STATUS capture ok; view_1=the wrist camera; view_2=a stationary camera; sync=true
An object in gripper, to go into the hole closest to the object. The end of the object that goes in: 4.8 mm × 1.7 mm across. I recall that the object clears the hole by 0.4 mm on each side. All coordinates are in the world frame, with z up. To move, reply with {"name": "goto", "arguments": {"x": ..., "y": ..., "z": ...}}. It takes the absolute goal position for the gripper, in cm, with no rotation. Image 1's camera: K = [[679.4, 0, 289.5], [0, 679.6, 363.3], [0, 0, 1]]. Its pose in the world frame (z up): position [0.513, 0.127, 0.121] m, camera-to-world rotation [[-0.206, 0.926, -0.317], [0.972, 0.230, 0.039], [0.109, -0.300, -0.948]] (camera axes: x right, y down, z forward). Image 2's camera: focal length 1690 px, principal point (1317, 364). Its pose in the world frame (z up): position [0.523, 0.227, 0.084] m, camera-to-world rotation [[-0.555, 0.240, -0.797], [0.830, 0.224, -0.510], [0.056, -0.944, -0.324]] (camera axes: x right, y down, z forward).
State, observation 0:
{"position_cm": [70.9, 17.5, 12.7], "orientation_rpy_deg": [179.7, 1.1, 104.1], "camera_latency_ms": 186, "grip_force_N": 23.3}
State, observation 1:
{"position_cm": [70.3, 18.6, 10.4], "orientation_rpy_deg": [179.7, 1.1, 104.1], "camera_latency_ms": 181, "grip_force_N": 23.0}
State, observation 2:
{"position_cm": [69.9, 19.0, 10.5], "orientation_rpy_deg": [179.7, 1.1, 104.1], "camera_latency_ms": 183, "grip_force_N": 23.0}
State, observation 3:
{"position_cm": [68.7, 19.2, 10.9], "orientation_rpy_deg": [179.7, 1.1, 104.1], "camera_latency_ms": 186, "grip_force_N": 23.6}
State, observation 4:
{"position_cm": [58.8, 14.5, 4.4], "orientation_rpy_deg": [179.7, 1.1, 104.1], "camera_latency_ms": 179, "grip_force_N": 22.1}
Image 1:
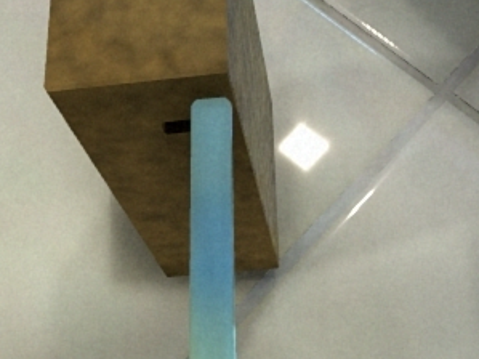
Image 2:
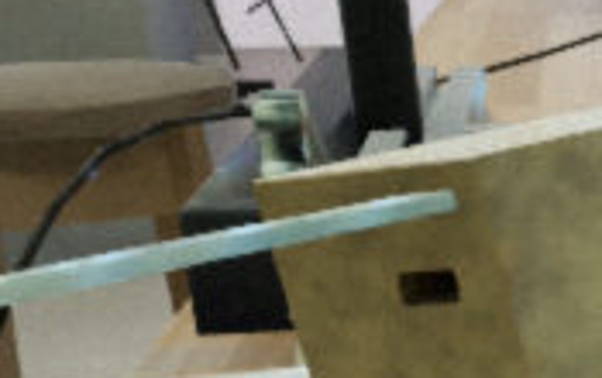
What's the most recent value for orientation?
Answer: [179.7, 1.1, 104.1]
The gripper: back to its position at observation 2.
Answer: {"name": "goto", "arguments": {"x": 69.9, "y": 19.0, "z": 10.5}}
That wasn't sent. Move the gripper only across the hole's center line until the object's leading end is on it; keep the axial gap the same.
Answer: {"name": "goto", "arguments": {"x": 58.9, "y": 14.2, "z": 3.7}}
